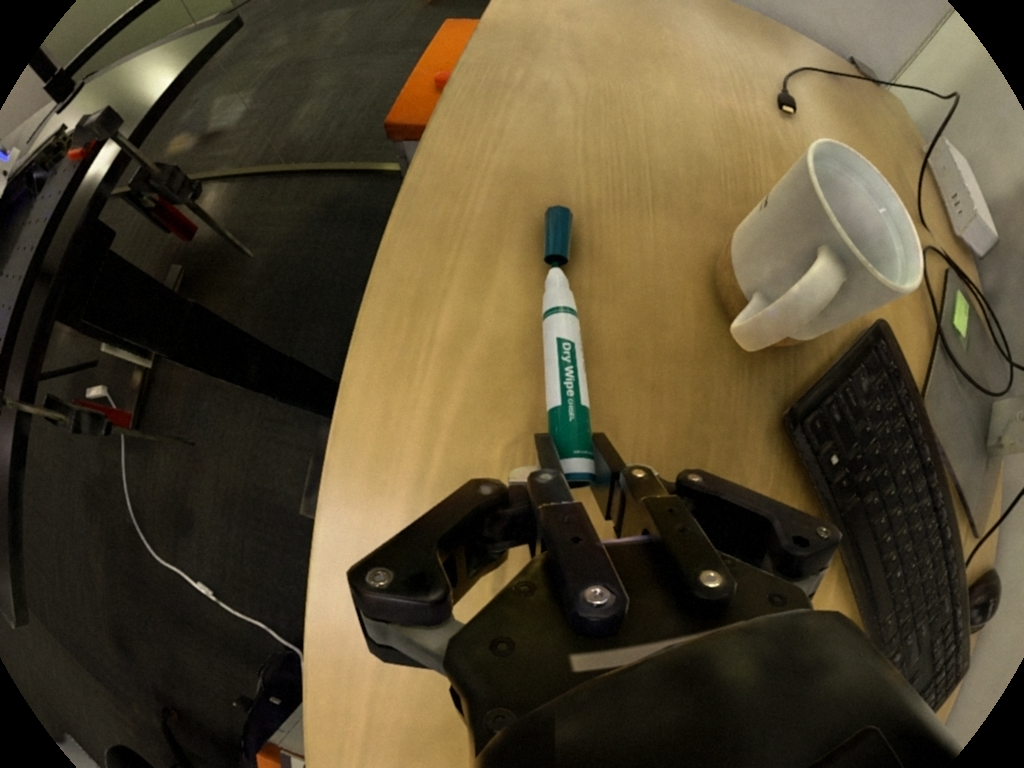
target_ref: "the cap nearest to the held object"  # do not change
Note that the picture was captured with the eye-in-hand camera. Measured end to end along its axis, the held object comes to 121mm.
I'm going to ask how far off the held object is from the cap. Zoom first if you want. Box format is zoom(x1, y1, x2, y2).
zoom(500, 210, 600, 310)
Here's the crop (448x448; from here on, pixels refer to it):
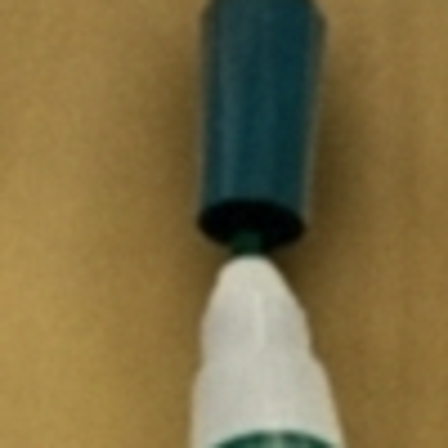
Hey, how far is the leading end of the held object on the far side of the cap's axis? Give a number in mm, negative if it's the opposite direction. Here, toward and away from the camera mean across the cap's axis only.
-9.8
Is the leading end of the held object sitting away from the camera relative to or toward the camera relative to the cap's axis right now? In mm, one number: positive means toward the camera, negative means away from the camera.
9.8
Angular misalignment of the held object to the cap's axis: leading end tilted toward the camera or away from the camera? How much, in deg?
14° away
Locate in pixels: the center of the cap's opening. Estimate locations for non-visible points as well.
[250, 225]
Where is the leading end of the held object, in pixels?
[242, 236]
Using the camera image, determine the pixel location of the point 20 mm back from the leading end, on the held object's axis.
[255, 359]
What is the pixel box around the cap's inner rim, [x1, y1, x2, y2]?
[200, 199, 300, 250]
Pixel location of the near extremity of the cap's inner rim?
[252, 199]
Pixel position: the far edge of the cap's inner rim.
[249, 250]
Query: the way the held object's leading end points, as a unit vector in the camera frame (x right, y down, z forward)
[-0.01, -0.90, 0.45]
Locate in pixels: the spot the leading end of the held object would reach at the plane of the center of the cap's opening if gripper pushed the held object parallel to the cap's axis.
[246, 185]
